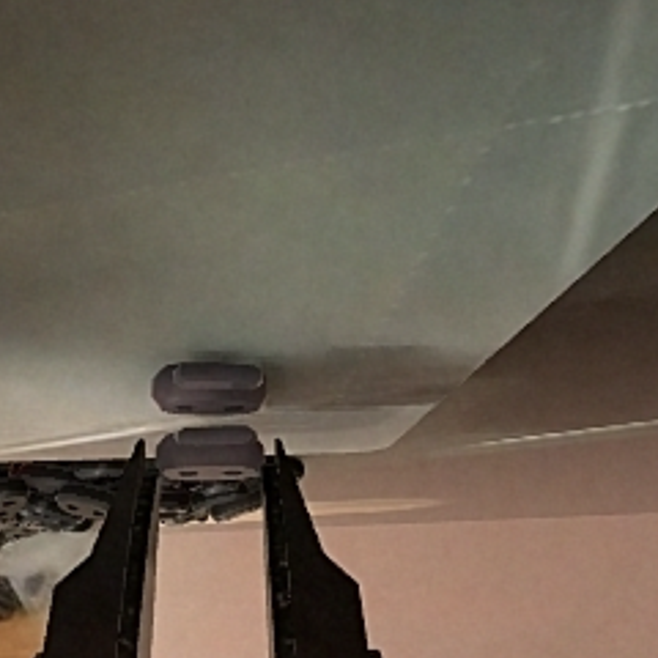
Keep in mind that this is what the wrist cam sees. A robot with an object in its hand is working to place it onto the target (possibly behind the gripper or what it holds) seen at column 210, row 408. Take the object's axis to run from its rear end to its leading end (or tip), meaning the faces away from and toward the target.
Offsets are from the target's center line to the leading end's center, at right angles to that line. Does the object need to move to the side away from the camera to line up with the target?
No
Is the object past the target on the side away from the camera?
Yes
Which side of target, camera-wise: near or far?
Far.
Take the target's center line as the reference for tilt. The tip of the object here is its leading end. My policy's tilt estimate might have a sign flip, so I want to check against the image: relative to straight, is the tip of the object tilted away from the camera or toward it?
The tip is tilted away from the camera.
